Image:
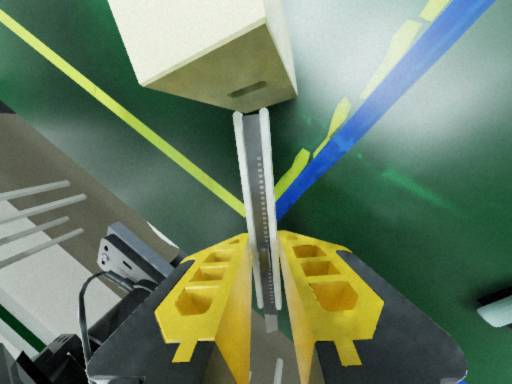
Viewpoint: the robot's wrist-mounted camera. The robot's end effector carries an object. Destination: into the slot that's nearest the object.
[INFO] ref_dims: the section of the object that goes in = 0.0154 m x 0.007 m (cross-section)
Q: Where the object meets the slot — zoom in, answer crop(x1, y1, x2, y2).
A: crop(150, 40, 320, 210)
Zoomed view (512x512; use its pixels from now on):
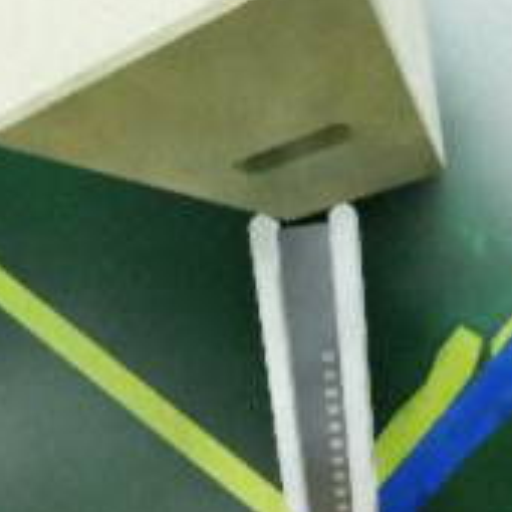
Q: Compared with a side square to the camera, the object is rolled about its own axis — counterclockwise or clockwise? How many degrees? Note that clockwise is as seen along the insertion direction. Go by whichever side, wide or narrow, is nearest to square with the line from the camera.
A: Counterclockwise, 9°
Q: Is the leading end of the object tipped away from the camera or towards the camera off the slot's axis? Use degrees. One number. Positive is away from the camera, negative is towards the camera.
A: -1
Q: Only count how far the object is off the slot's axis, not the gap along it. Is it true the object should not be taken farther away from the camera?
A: Yes
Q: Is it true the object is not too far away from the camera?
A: No
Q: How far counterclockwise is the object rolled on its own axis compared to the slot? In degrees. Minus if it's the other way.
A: -10
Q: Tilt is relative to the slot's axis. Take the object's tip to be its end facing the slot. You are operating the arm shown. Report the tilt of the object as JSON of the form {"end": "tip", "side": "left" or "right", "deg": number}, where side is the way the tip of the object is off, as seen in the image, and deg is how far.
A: {"end": "tip", "side": "right", "deg": 7}
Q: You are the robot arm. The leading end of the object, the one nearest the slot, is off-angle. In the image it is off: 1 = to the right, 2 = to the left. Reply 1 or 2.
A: 1
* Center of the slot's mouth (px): (293, 151)
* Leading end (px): (302, 211)
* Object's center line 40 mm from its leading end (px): (328, 471)
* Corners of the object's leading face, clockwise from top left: (245, 215), (353, 200), (357, 208), (258, 222)
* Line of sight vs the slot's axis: 74°
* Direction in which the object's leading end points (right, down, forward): [-0.10, -0.95, -0.31]
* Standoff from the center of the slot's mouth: 6 mm
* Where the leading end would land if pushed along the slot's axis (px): (292, 163)
